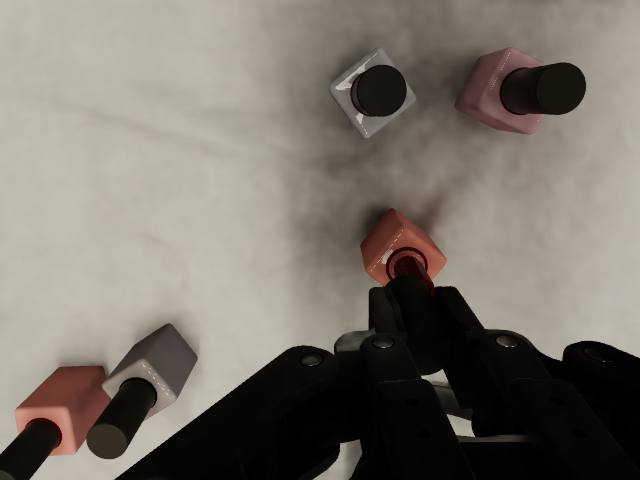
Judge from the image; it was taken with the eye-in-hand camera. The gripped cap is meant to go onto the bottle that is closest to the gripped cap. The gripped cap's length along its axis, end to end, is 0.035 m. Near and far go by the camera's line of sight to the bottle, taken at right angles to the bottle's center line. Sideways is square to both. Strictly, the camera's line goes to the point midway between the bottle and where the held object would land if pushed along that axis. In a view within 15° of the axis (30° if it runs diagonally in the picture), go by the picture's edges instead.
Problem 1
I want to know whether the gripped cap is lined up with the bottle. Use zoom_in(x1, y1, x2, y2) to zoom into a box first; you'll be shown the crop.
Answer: zoom_in(310, 220, 480, 390)
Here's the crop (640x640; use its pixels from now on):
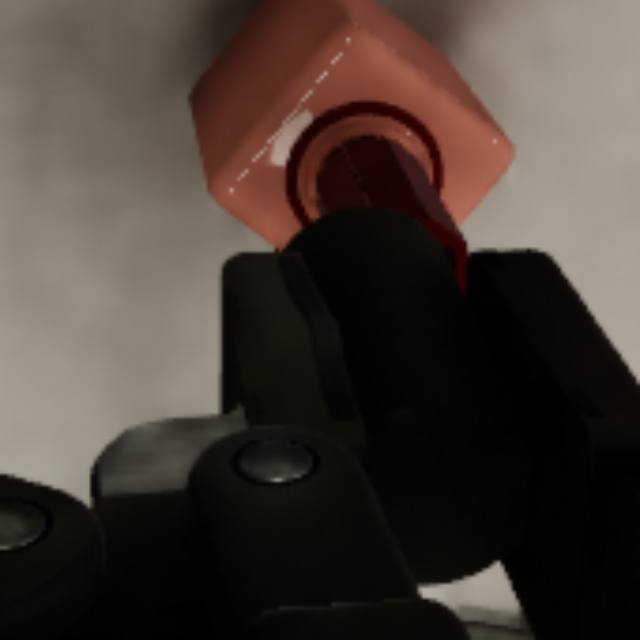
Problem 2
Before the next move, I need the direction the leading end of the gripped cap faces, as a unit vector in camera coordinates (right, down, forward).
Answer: [0.00, -0.37, 0.93]
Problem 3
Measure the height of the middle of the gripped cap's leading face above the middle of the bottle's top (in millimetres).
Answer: 12.4 mm
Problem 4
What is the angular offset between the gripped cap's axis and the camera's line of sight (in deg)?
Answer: 29 degrees
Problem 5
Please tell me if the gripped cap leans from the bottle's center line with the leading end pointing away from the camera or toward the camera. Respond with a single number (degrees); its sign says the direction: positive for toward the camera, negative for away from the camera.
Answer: +7
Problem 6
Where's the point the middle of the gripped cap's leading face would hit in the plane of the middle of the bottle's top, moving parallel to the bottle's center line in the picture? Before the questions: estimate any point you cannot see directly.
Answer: (342, 241)
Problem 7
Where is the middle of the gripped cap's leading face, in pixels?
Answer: (360, 286)
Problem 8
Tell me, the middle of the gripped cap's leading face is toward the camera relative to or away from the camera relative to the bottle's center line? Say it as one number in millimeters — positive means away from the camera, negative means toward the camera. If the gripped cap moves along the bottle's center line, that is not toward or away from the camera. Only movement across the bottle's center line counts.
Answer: -6.1
